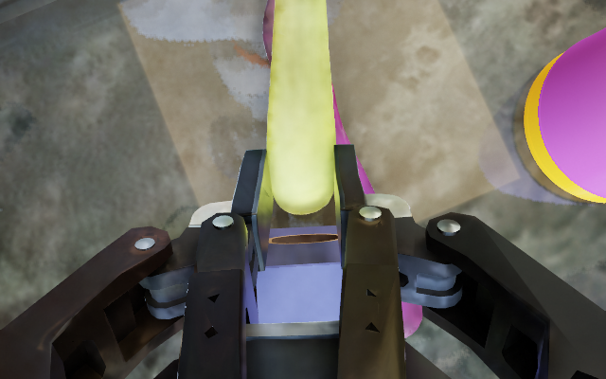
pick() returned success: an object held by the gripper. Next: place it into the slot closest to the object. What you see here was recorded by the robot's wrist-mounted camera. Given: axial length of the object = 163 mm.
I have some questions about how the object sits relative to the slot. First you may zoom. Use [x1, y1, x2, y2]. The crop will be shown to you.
[110, 10, 440, 340]
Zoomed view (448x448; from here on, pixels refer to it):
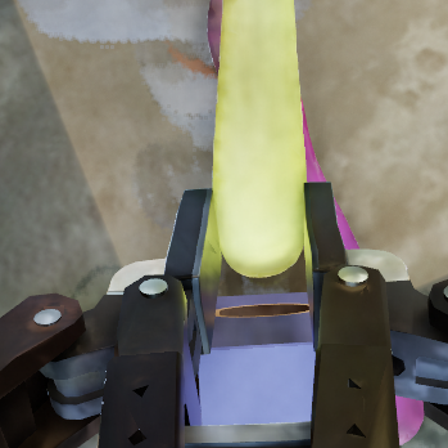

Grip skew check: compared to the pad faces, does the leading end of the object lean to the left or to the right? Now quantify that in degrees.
1° left

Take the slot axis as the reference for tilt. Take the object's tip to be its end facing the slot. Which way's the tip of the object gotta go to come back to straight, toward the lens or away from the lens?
Toward

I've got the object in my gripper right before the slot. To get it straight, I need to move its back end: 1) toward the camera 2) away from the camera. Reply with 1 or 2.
2

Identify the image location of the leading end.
(263, 276)

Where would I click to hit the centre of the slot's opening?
(264, 310)

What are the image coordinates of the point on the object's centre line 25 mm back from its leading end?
(259, 190)

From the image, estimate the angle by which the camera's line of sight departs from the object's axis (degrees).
55

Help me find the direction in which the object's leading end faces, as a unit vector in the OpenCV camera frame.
[0.03, 0.84, 0.54]

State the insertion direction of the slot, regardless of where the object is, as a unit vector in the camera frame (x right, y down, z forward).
[0.02, 0.91, 0.41]

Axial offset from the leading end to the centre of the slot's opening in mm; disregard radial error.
10.5 mm

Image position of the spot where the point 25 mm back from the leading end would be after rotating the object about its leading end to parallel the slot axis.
(260, 184)

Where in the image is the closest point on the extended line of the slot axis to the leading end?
(263, 274)

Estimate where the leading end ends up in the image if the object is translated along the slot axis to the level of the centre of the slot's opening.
(264, 311)
